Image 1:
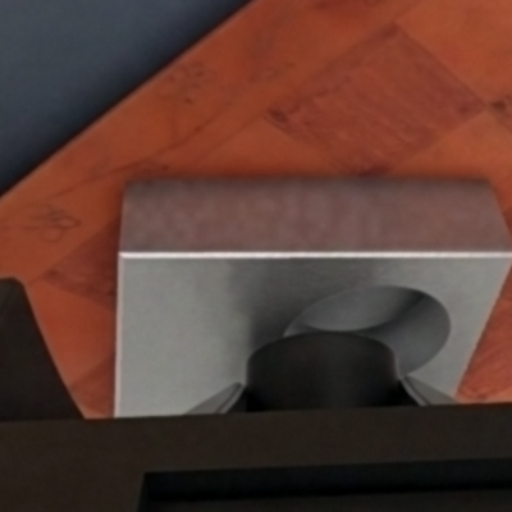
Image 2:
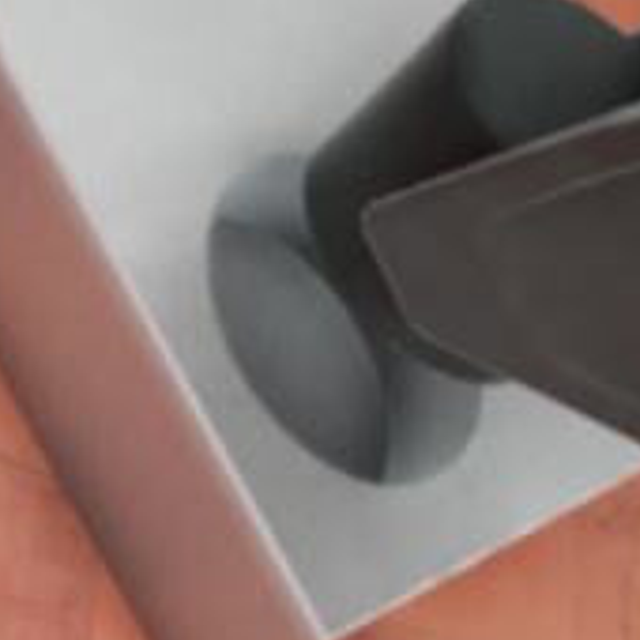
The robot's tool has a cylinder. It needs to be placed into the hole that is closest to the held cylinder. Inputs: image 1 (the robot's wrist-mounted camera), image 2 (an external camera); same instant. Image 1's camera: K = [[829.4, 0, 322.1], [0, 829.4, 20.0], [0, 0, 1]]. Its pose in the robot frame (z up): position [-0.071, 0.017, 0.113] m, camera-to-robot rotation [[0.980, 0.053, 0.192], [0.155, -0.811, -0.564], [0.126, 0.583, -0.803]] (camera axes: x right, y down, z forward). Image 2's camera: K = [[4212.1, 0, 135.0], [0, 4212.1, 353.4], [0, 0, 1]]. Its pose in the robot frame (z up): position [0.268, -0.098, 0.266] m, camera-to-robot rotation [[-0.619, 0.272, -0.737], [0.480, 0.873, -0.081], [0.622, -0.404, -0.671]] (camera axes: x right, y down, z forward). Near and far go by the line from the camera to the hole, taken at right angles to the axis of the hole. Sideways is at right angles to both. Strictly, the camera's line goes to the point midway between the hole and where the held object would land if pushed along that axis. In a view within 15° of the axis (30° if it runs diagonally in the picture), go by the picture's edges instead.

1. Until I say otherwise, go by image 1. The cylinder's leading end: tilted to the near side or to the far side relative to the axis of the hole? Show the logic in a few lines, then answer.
If it were straight, the cylinder would be seen about 59° from end-on
It's seen about 67° from end-on
Its back end leans 67 - 59 = 8° to the far side, so its leading end points to the near side
Answer: Near side
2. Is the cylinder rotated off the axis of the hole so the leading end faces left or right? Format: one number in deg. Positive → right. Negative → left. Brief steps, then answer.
Leading end at [321, 364]
10 mm back along its center line: [323, 419]
If it were straight, that would be at [328, 414]
The difference has a component of 5.6 px left
At about 5.55 px/mm, that's 5.6 / 5.55 = 1.0 mm
Its back end leans asin(1.0 / 10) = 6° that way, so its leading end points right
Answer: 6
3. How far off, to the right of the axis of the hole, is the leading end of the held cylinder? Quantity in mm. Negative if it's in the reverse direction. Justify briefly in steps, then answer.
Leading end at [321, 364], hole at [366, 339]
Gap along the axis ≈ 4.0 mm
Pushed straight in, it lands at [318, 345]
Its miss has a component of 48.2 px left
Scale that way ≈ 5.16 px/mm
Offset = 48.2 / 5.16 = 9.3 mm
Answer: -9.3
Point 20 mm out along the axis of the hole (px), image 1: [386, 441]
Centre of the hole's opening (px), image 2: [347, 317]
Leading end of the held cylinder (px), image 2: [425, 258]
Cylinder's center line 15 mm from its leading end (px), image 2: [527, 163]
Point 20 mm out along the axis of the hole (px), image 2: [496, 224]
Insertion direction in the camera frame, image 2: [-0.62, 0.40, 0.67]
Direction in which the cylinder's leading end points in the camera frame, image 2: [-0.57, 0.56, 0.60]
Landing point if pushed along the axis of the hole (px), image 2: [397, 276]
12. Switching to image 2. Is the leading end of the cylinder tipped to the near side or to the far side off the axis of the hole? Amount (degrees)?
4 deg to the near side
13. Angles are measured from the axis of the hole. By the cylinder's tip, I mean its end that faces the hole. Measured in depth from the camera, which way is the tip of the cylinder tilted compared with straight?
Toward the camera
